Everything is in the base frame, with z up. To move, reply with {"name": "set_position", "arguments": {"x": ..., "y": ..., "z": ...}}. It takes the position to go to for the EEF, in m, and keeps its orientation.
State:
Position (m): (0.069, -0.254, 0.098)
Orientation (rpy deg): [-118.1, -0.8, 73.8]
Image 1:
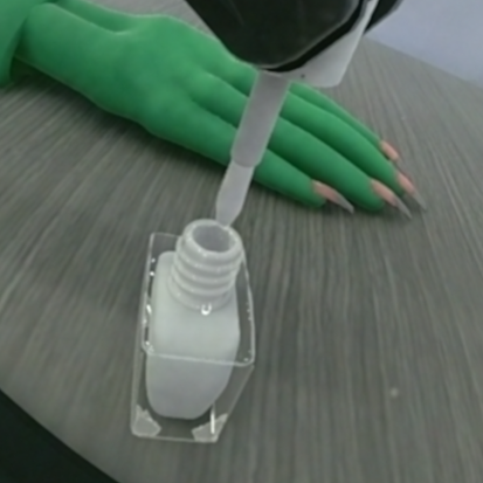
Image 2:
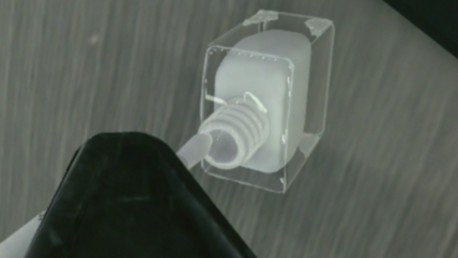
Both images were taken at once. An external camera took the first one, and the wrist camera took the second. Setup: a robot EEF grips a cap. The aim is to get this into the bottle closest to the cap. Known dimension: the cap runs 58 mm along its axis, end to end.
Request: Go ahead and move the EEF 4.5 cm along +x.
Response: {"name": "set_position", "arguments": {"x": 0.114, "y": -0.254, "z": 0.098}}

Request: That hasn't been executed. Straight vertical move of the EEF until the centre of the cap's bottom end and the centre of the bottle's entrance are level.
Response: {"name": "set_position", "arguments": {"x": 0.069, "y": -0.254, "z": 0.091}}
